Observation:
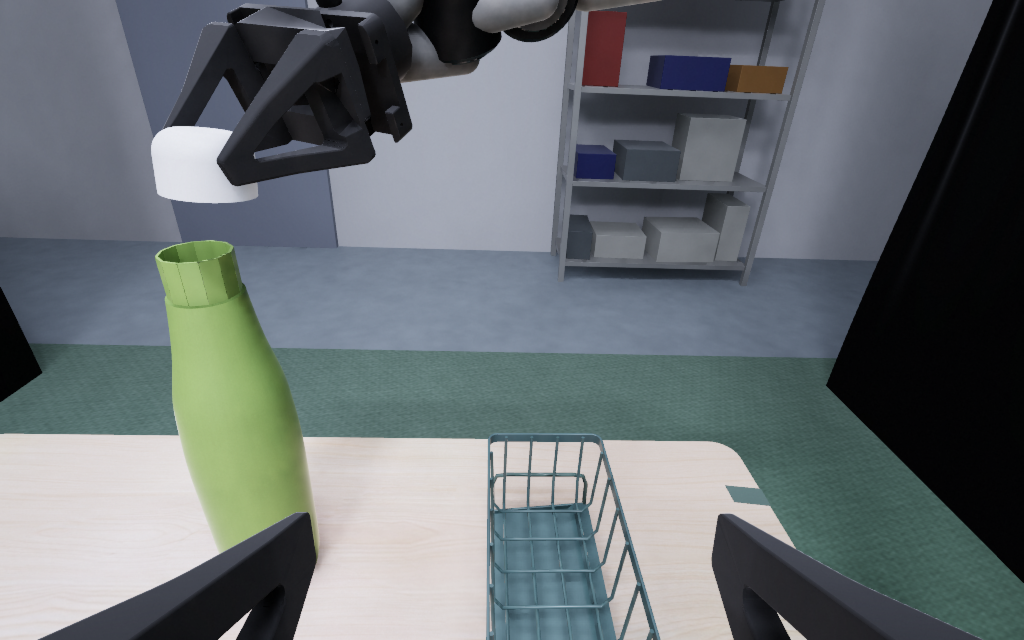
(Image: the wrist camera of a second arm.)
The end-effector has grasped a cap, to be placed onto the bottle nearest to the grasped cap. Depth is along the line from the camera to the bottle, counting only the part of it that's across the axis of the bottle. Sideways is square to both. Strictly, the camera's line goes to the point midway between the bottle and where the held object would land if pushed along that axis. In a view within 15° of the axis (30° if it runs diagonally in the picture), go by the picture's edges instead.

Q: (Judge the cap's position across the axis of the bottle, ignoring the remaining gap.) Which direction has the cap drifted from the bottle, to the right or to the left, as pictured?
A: It has drifted to the right.

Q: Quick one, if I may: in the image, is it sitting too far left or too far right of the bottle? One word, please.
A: right

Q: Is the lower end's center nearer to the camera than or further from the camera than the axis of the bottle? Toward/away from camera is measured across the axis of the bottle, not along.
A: Nearer

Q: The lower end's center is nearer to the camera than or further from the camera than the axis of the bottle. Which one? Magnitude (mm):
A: Nearer, 20.1 mm

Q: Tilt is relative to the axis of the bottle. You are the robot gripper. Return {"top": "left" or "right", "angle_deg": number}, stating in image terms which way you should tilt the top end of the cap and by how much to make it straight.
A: {"top": "left", "angle_deg": 6}

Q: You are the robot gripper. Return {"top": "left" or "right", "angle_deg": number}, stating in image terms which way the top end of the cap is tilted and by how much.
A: {"top": "right", "angle_deg": 6}

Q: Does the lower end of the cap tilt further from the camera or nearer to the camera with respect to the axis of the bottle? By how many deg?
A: Nearer, 1°
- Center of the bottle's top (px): (195, 251)
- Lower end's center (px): (209, 193)
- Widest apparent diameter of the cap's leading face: 101 px
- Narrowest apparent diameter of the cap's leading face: 17 px
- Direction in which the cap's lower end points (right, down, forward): [-0.12, 0.91, 0.39]
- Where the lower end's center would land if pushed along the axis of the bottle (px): (225, 259)
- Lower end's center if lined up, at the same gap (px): (178, 187)
